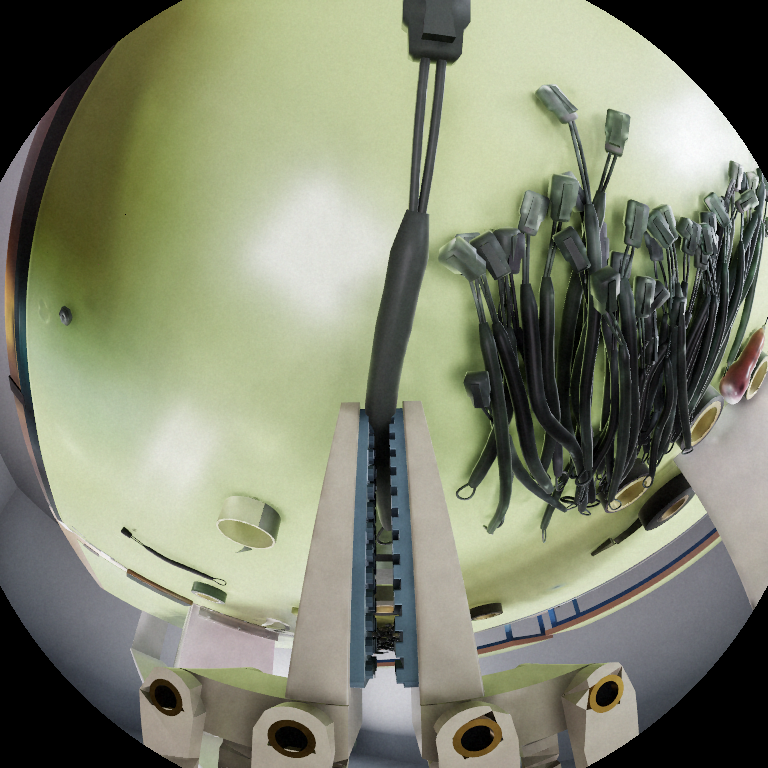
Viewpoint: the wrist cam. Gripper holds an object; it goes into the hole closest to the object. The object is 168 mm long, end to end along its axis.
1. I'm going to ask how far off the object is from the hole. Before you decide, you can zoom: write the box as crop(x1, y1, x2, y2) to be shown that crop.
crop(320, 500, 420, 600)
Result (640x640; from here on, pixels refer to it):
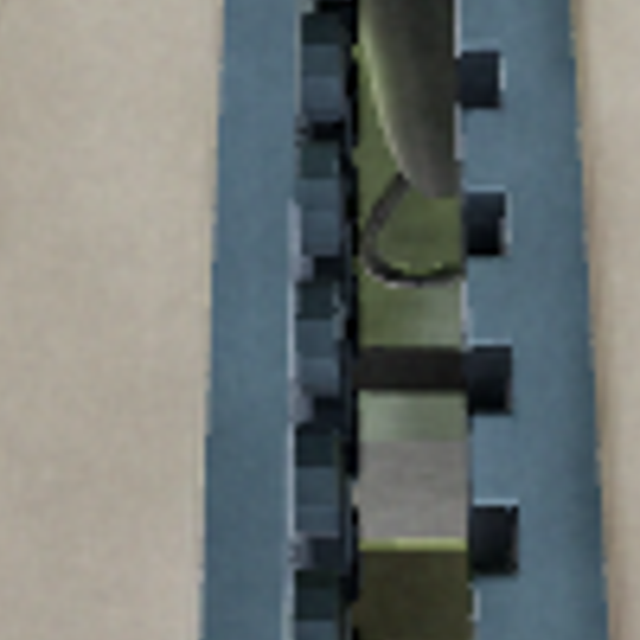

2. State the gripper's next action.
Tilt the object's tail end 6° away from the camera, pivoting on its leading end. Move the object 6.1 mm toward the camera. Then push it straight in.

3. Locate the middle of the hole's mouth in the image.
(411, 369)

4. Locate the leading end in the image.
(419, 281)

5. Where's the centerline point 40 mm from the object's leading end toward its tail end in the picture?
(439, 41)

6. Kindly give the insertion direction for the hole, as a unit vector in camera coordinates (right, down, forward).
[-0.04, 0.83, 0.56]

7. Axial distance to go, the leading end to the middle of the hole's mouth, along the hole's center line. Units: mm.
2.5 mm

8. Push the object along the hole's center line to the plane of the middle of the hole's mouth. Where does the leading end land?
(417, 296)
